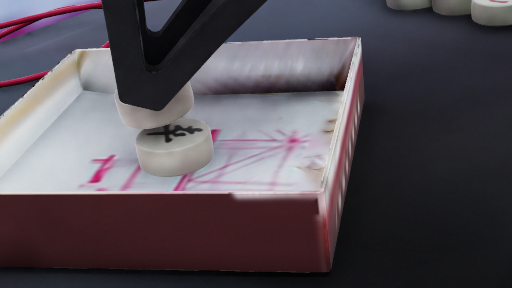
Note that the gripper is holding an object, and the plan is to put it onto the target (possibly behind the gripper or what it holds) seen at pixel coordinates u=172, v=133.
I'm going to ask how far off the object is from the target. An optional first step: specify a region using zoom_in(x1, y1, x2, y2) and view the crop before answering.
zoom_in(100, 40, 280, 220)
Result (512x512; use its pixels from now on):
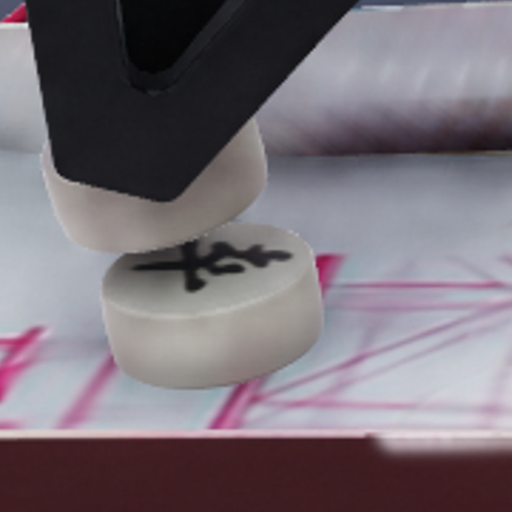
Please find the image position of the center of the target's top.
(205, 265)
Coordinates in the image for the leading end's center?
(166, 201)
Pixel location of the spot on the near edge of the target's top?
(214, 310)
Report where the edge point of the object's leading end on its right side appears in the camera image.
(269, 173)
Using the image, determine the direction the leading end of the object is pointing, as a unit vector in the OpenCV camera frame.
[0.21, 0.85, 0.49]
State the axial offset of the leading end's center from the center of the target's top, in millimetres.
5.9
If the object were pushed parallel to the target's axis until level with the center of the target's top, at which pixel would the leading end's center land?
(174, 244)
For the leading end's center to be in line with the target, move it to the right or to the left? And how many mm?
3.4 mm right
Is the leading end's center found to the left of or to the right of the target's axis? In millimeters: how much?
3.4 mm left
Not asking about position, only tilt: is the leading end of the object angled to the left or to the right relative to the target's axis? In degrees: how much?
6° right
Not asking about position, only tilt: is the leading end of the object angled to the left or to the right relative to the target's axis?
right
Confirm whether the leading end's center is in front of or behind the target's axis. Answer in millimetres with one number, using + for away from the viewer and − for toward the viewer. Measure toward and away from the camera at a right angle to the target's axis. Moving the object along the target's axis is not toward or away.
7.8
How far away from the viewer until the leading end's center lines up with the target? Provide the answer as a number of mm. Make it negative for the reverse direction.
-7.8
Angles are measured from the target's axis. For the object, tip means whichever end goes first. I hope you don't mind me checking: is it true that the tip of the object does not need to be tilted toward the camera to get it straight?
No
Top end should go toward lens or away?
away
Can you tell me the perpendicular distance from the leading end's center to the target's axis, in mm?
8.5
